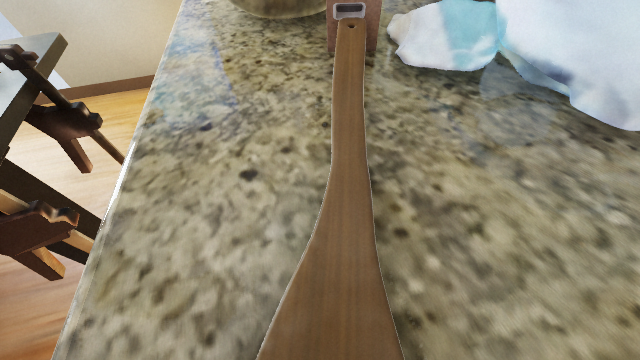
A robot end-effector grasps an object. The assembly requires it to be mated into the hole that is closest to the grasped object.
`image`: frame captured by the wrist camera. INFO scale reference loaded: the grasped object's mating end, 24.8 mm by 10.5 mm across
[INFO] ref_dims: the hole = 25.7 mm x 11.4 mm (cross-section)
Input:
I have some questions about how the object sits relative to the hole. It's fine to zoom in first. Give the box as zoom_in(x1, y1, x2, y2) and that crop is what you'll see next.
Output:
zoom_in(310, 0, 410, 100)
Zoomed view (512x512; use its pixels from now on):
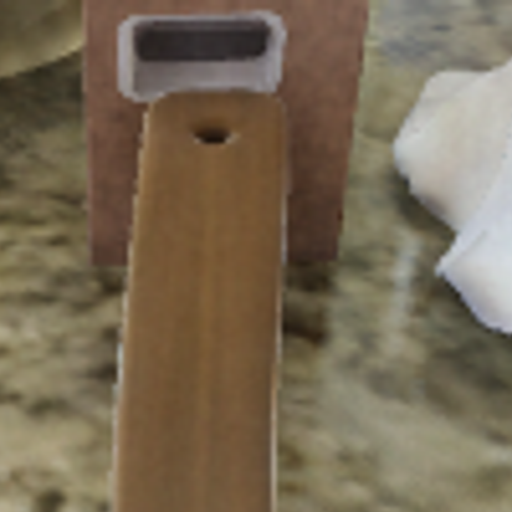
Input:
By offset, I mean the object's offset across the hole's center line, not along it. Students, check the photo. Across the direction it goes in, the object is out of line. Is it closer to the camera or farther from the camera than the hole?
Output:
Farther
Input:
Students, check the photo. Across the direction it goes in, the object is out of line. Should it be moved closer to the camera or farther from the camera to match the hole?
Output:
Closer
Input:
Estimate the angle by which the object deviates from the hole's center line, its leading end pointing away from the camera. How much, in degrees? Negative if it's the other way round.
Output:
-4
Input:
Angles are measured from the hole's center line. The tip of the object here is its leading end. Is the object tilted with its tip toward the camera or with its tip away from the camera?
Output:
It's tilted 4° with its tip toward the camera.
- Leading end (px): (215, 115)
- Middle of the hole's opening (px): (200, 58)
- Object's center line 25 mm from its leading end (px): (212, 183)
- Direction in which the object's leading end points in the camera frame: [0.09, -0.83, 0.55]
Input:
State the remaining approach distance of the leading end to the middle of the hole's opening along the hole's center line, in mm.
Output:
Hard to tell at this size: probably 0 to 17 mm. A closer look would help.
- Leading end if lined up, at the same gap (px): (199, 69)
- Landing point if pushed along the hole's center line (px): (215, 102)
